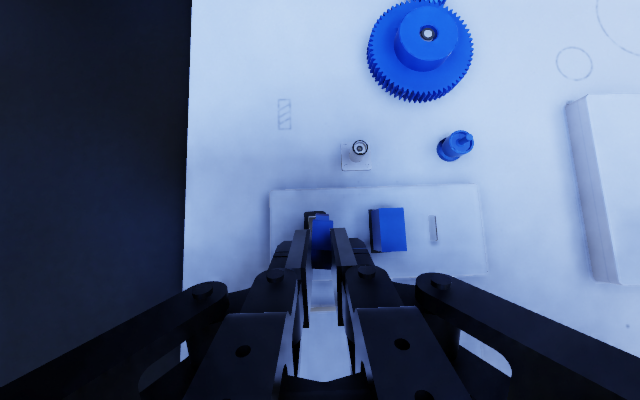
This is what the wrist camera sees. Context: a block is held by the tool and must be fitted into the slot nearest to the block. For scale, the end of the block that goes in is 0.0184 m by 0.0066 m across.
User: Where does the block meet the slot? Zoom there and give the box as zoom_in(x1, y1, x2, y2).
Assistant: zoom_in(270, 180, 370, 280)
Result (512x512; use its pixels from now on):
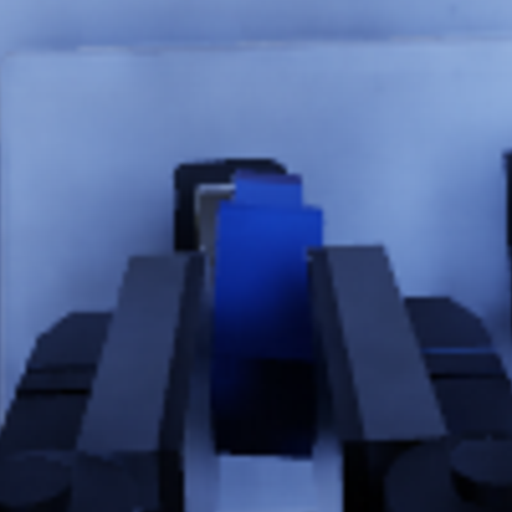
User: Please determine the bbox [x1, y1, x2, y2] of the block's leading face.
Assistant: [223, 170, 302, 335]
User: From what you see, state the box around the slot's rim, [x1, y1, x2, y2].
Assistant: [195, 181, 272, 369]
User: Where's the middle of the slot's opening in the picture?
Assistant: (233, 274)
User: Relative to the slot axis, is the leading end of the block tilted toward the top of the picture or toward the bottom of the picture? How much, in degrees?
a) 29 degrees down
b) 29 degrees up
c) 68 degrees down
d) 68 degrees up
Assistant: b
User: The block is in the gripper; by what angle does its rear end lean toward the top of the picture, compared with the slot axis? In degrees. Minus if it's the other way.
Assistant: -29
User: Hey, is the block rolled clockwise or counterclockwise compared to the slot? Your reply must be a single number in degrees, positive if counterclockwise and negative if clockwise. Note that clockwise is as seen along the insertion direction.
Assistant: -6
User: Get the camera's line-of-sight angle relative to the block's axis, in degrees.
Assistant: 29 degrees
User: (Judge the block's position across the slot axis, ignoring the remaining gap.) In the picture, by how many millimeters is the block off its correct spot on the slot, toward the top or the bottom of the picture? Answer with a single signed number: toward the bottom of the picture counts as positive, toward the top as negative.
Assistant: -2.0 mm
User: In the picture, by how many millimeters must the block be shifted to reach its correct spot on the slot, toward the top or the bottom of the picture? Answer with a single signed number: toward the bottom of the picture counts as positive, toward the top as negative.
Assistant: +2.0 mm
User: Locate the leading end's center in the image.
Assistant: (262, 255)
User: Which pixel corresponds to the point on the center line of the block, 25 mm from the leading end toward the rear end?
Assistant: (263, 400)
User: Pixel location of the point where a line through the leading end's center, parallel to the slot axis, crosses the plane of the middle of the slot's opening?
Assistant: (261, 256)
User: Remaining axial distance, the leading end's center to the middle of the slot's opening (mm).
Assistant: Can't tell exactly from nearly end-on: roughly 3 to 18 mm. A look from the side would help.
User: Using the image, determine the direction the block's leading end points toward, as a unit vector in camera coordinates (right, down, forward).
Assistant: [0.00, -0.38, 0.93]
